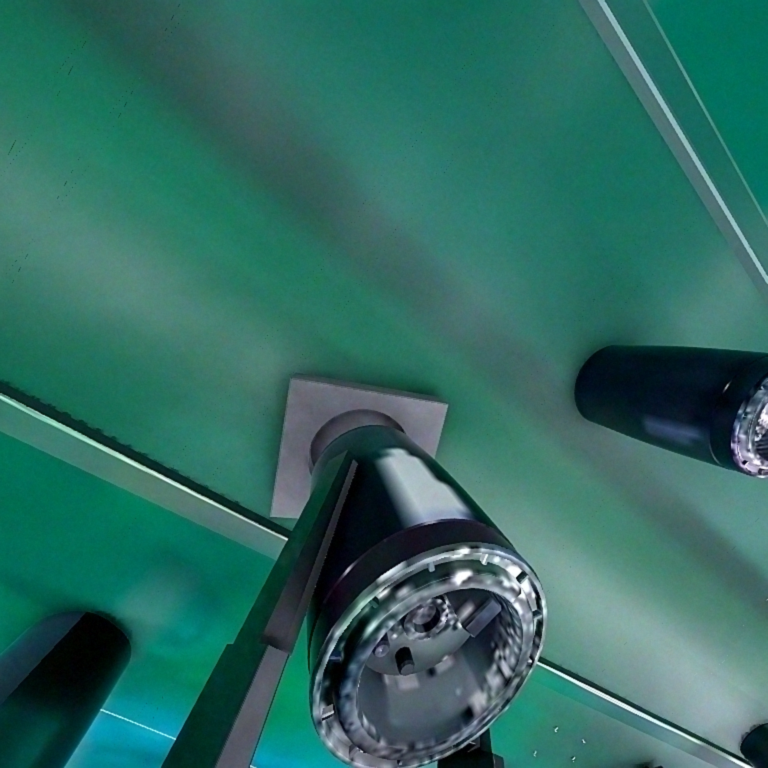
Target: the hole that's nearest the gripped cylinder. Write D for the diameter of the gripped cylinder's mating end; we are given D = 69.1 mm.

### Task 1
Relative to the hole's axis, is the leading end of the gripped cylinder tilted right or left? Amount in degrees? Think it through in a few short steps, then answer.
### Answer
Leading end at (370, 480)
50 mm back along its center line: (395, 543)
If it were straight, that would be at (384, 549)
The difference has a component of 12.6 px right
At about 2.48 px/mm, that's 12.6 / 2.48 = 5.1 mm
Its tail end leans asin(5.1 / 50) = 6° that way, so its leading end points left
Answer: Left, 6°
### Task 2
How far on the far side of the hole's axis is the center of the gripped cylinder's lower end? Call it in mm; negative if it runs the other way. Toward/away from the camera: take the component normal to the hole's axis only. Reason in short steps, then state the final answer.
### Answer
Leading end at (370, 480), hole at (361, 458)
Gap along the axis ≈ 24.3 mm
Pushed straight in, it lands at (366, 460)
Its miss has a component of 3.0 px away from the camera
Scale that way ≈ 1.34 px/mm
Offset = 3.0 / 1.34 = 2.2 mm
Answer: 2.2
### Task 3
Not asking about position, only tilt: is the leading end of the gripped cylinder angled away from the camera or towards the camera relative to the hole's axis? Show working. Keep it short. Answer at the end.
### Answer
Leading end at (370, 480)
50 mm back along its center line: (395, 543)
If it were straight, that would be at (384, 549)
The difference has a component of 2.7 px towards the camera
At about 2.06 px/mm, that's 2.7 / 2.06 = 1.3 mm
Its tail end leans asin(1.3 / 50) = 1° that way, so its leading end points away from the camera
Answer: Away
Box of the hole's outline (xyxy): [308, 409, 410, 504]
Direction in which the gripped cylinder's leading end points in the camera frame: [-0.25, -0.15, 0.95]
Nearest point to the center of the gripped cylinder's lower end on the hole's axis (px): (364, 478)
